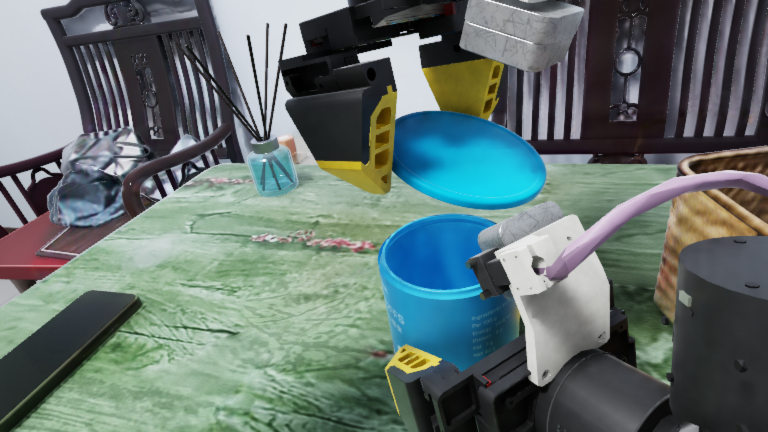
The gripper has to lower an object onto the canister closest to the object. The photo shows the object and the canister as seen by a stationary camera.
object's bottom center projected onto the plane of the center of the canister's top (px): x=466, y=240
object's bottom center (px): x=462, y=157
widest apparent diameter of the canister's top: 134 px
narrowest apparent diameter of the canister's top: 78 px
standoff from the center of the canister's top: 6.2 cm
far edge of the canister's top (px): x=445, y=213
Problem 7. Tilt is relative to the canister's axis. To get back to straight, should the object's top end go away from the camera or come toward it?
Away
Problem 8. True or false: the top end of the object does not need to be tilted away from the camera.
False
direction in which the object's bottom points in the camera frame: [-0.15, 0.75, 0.64]
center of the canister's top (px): x=447, y=247
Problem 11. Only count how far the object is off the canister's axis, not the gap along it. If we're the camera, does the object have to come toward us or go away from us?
toward us
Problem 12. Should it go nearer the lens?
Yes
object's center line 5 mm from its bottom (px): x=464, y=150
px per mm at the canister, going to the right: 1.5
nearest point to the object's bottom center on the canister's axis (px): x=440, y=163
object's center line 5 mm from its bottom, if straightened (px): x=461, y=149
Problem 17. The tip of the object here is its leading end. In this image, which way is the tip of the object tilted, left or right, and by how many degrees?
Left, 17 degrees
